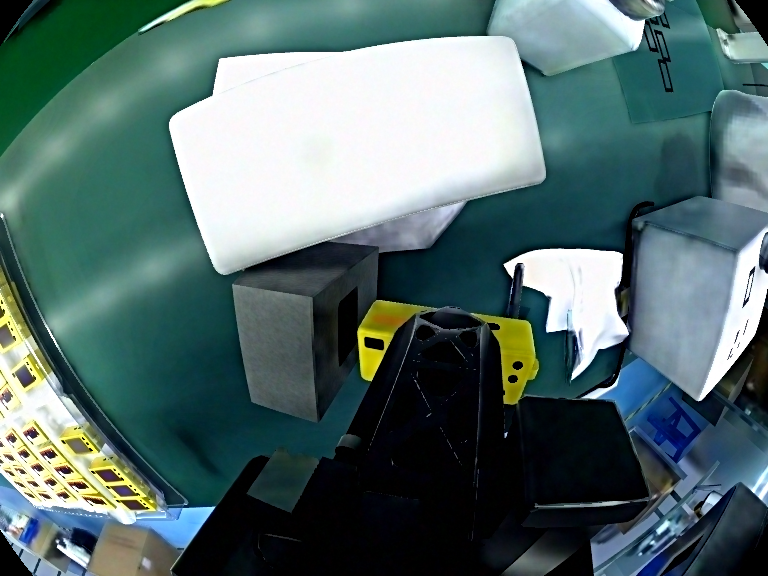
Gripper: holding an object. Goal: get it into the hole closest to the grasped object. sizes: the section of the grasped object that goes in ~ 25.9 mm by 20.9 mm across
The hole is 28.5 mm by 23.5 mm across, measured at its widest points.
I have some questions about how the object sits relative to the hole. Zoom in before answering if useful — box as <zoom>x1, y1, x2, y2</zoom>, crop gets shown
<zoom>230, 210, 540, 520</zoom>
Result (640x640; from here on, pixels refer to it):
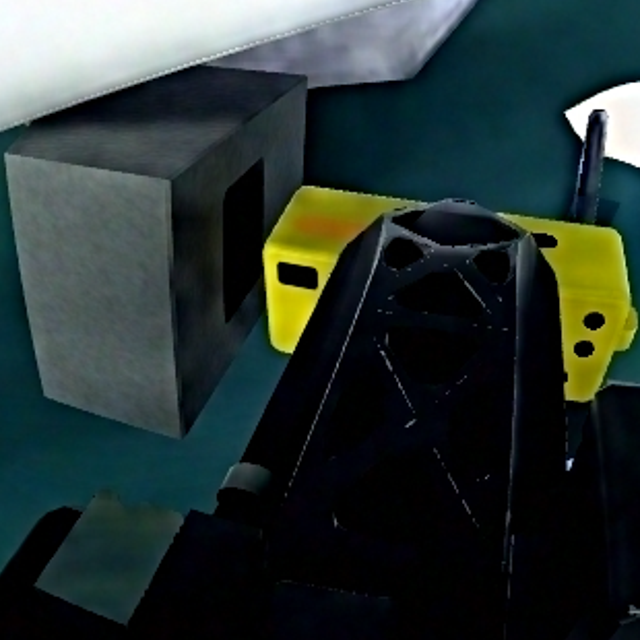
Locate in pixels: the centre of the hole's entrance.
[244, 238]
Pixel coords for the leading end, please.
[282, 267]
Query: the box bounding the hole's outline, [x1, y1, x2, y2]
[223, 153, 264, 328]
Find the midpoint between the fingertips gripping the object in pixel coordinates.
[448, 283]
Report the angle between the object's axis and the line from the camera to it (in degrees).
73.7
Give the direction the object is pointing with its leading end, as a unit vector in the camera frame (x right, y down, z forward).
[-0.96, -0.13, 0.25]
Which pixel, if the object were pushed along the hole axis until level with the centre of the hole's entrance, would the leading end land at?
[230, 257]
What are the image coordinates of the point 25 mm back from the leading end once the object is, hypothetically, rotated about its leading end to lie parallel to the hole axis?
[415, 288]
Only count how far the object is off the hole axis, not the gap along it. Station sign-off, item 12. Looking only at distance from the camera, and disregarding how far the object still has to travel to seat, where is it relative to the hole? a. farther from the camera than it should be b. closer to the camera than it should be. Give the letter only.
b
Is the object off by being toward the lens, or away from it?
Toward the lens, 6.7 mm.
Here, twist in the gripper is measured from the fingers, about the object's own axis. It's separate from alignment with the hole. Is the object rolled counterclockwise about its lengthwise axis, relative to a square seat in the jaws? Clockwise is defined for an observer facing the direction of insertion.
yes
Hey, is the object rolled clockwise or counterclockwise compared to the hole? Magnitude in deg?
11.3° counterclockwise
